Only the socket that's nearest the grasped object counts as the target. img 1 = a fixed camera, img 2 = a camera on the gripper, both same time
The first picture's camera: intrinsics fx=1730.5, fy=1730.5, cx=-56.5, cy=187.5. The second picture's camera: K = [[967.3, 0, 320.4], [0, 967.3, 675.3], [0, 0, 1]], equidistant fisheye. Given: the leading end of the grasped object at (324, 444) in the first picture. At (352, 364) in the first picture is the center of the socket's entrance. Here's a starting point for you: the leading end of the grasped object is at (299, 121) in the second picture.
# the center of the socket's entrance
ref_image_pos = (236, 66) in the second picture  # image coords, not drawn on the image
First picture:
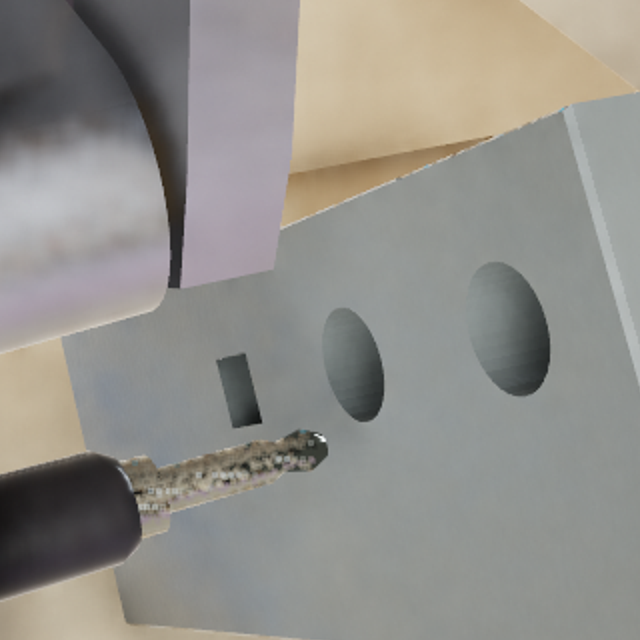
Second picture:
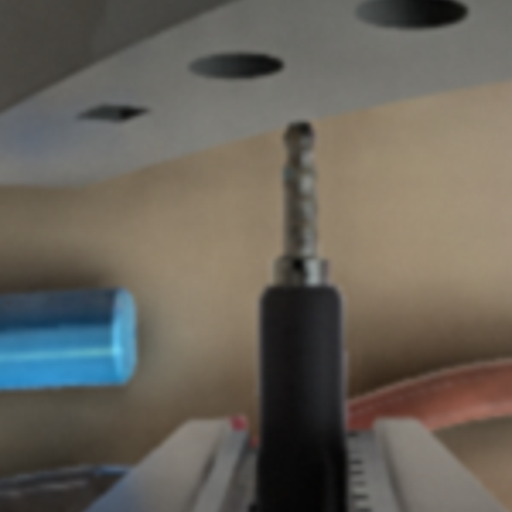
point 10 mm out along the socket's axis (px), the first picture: (242, 388)
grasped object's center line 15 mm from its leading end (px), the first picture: (148, 494)
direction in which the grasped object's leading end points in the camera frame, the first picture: [0.95, -0.22, 0.23]
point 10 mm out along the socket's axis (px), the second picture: (237, 159)
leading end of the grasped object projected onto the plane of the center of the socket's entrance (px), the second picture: (298, 69)
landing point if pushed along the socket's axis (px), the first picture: (388, 429)
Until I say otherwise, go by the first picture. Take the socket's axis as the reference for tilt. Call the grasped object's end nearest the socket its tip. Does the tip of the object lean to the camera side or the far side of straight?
It leans to the camera side, by 3°.
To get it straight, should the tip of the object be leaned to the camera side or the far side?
Lean it 3° to the far side.
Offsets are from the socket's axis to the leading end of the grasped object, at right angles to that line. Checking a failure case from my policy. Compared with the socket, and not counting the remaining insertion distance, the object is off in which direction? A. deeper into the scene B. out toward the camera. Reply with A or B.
B
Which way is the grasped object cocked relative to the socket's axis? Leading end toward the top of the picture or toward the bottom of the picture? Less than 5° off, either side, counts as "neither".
neither
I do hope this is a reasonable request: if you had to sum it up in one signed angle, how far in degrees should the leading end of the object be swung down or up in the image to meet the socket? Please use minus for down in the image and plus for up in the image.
-3°
